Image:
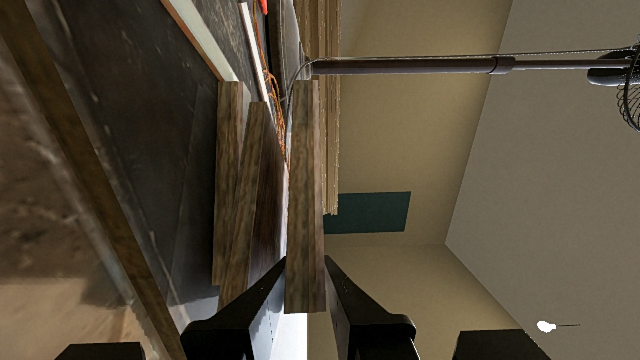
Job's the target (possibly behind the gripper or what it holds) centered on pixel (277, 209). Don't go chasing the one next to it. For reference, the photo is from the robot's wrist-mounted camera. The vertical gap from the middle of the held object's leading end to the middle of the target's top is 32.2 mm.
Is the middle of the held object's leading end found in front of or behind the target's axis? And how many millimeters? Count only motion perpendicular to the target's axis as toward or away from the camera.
Unclear from this view: somewhere between 46 mm in front and 17 mm in front. I'd look again from closer, or from another side.

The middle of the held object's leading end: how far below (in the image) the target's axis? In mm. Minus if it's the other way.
-11

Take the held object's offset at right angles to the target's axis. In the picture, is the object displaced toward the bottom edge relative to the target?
No

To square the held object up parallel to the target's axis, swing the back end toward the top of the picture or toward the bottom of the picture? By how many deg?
Up, 1 degree

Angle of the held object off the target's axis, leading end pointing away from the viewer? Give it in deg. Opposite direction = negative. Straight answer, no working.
-1

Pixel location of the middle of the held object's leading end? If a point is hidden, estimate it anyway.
(298, 200)

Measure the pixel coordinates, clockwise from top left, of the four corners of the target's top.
(267, 101), (288, 172), (284, 290), (244, 312)

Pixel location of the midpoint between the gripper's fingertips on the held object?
(309, 258)

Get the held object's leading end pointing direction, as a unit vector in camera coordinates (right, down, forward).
[-1.00, 0.01, -0.03]

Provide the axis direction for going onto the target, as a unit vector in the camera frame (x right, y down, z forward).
[-1.00, 0.03, -0.02]

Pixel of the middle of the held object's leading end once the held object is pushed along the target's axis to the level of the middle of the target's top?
(272, 201)

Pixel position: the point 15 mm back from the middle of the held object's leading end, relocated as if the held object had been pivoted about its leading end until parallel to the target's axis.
(309, 200)
